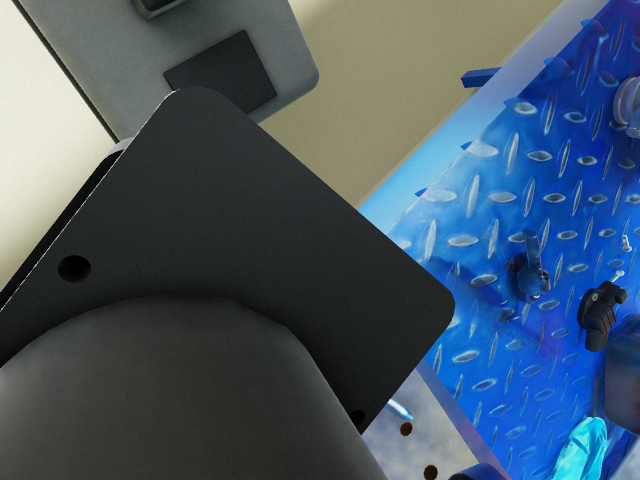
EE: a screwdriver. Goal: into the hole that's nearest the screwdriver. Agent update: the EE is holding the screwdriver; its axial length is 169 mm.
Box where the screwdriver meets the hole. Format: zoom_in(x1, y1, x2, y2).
zoom_in(370, 370, 470, 470)
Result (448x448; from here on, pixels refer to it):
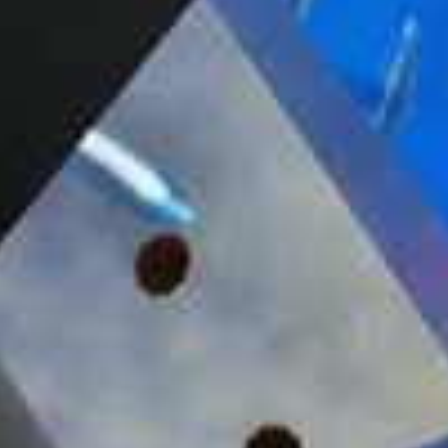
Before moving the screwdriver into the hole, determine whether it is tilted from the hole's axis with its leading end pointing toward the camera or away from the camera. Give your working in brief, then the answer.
If it were straight, the screwdriver would be seen about 36° from end-on
It's seen about 46° from end-on
Its rear end leans 46 - 36 = 10° away from the camera, so its leading end points toward the camera
Answer: toward
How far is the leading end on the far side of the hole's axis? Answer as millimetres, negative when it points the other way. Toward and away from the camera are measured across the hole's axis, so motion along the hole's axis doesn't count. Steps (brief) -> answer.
Leading end at [187, 217], hole at [162, 264]
Gap along the axis ≈ 4.9 mm
Pushed straight in, it lands at [210, 231]
Its miss has a component of 30.4 px toward the camera
Scale that way ≈ 7.75 px/mm
Offset = 30.4 / 7.75 = 3.9 mm
Answer: -3.9
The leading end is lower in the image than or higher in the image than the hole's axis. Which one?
higher
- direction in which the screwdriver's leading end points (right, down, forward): [0.73, 0.57, 0.37]
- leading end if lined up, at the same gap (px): [138, 250]
